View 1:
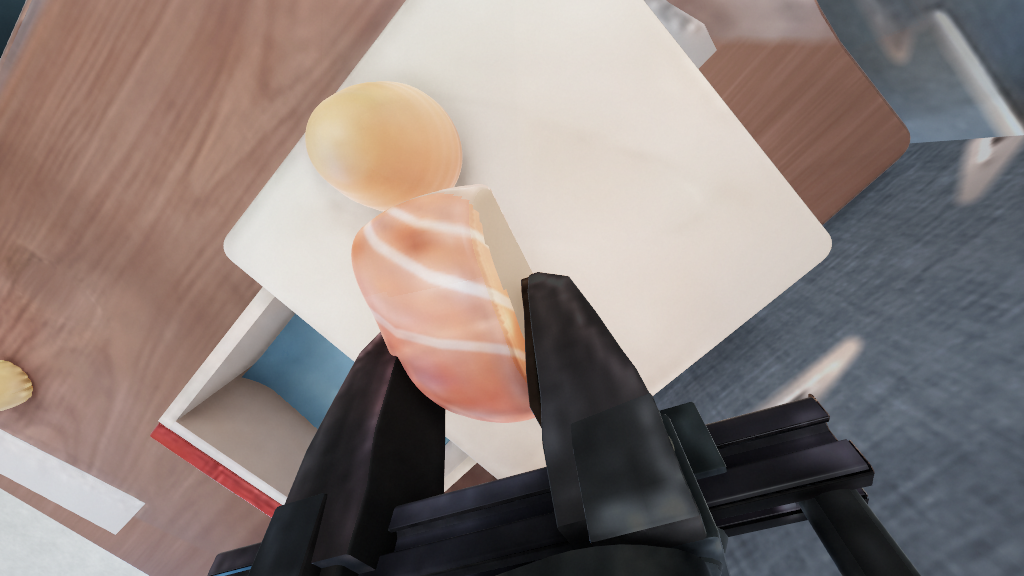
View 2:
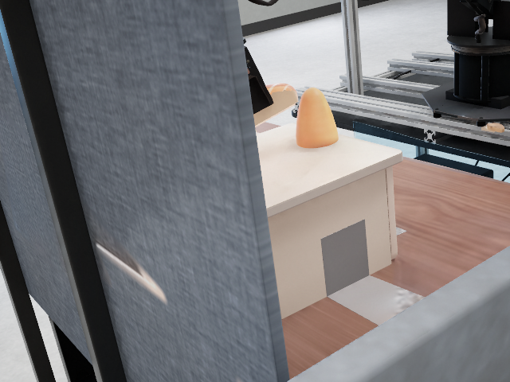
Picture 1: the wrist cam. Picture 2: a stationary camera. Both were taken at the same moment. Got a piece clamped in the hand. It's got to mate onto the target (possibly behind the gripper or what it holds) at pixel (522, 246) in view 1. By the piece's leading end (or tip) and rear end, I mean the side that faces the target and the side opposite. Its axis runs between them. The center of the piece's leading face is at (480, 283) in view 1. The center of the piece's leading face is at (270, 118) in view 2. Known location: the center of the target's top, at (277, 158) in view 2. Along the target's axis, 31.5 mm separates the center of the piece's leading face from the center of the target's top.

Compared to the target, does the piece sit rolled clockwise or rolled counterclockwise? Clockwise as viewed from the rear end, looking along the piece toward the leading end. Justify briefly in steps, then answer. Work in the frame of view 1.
Across its leading end, its midline runs from (432, 294) to (533, 269)
Matched to the target, that would run from (447, 309) to (519, 251)
So it's rolled about 24° clockwise
So: Clockwise
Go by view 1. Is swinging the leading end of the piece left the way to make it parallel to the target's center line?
Yes
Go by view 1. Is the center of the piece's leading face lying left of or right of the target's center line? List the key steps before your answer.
Leading end at (480, 283), target at (522, 246)
Gap along the axis ≈ 31.5 mm
Pushed straight on, it lands at (489, 257)
Its miss has a component of 32.8 px left
Scale that way ≈ 3.07 px/mm
Offset = 32.8 / 3.07 = 10.7 mm
So: Left
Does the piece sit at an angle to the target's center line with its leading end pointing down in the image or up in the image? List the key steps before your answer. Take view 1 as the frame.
Leading end at (480, 283)
20 mm back along its center line: (459, 342)
If it were straight, that would be at (470, 309)
The difference has a component of 36.6 px down in the image
At about 4.49 px/mm, that's 36.6 / 4.49 = 8.2 mm
Its rear end leans asin(8.2 / 20) = 24° that way, so its leading end points up in the image
So: Up
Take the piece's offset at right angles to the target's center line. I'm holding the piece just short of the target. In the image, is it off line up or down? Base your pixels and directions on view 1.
down
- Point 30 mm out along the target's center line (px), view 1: (522, 268)
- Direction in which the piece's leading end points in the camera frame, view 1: [0.17, -0.64, 0.75]
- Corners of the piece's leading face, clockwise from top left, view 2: (241, 133), (295, 103), (301, 101), (244, 133)
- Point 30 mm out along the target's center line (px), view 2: (272, 123)
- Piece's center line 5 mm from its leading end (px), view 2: (267, 112)
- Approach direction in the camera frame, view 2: [0.13, 0.92, 0.38]
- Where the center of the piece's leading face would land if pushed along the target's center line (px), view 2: (275, 154)
